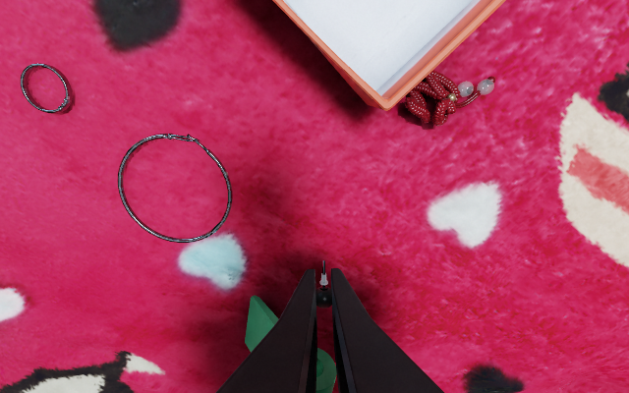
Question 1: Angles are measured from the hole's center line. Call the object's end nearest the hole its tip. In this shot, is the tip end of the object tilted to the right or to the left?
It's tilted to the right.
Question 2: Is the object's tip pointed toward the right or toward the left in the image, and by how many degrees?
Toward the right, 11°
